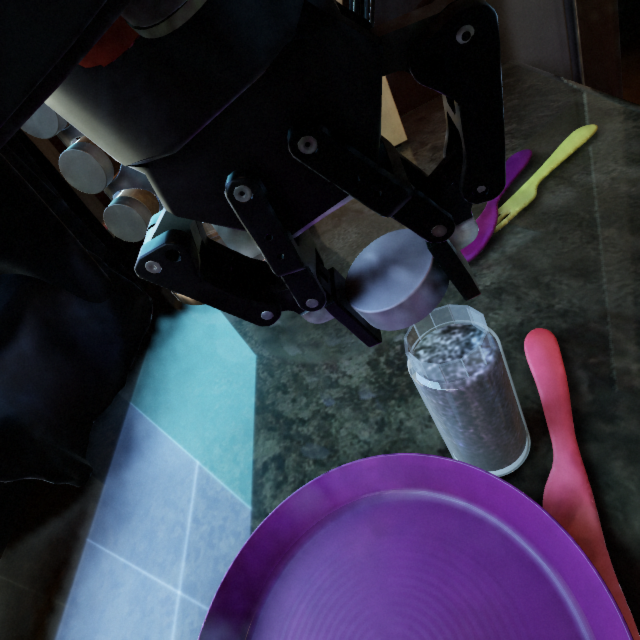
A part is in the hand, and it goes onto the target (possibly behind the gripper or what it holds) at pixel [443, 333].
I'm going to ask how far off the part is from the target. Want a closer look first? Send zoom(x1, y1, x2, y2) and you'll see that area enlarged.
zoom(290, 180, 520, 410)
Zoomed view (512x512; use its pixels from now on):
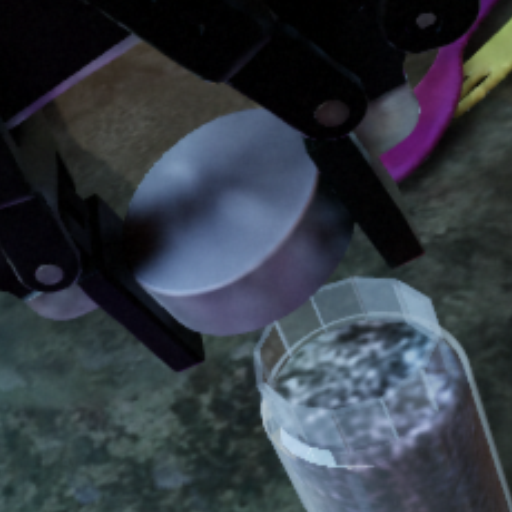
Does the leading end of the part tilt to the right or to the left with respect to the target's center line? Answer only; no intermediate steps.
right
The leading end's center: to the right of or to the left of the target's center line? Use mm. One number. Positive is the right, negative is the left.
-8.1
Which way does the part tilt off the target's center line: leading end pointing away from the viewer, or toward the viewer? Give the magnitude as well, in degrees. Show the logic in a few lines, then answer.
Leading end at (253, 241)
10 mm back along its center line: (227, 212)
If it were straight, that would be at (235, 203)
The difference has a component of 4.0 px toward the viewer
At about 2.98 px/mm, that's 4.0 / 2.98 = 1.3 mm
Its upper end leans asin(1.3 / 10) = 7° that way, so its leading end points away from the viewer
Answer: 7° away
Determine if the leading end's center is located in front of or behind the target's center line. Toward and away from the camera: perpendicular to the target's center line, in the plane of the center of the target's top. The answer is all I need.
behind
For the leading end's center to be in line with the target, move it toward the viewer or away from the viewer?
toward
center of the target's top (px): (342, 342)
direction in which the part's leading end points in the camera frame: [0.60, 0.51, 0.62]
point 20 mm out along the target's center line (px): (312, 268)
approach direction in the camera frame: [0.43, 0.69, 0.58]
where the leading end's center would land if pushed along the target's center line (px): (287, 316)
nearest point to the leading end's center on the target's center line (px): (310, 263)
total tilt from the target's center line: 14°
